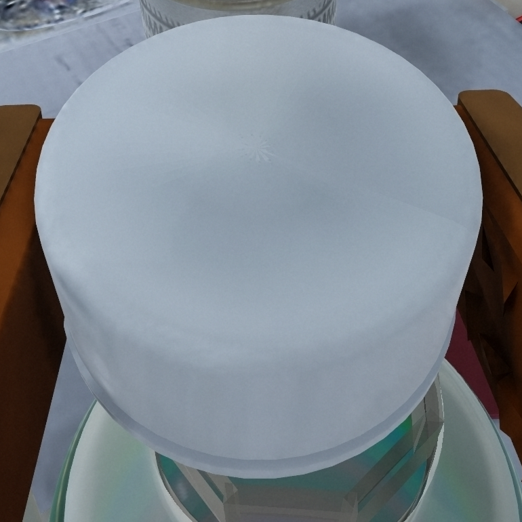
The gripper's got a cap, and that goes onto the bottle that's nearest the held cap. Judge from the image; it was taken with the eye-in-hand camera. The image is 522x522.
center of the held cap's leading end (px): (257,277)
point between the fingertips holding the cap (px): (251,169)
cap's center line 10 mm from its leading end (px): (256,203)
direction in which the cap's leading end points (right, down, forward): [0.02, 0.70, 0.71]
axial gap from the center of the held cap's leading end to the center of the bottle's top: 6.3 mm
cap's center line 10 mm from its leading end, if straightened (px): (255,202)
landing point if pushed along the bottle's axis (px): (258,316)
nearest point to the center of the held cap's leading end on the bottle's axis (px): (294,315)
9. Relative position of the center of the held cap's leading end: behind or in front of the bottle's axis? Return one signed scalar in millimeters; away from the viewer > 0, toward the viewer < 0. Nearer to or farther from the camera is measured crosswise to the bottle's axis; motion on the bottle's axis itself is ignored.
+3.2
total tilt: 1°
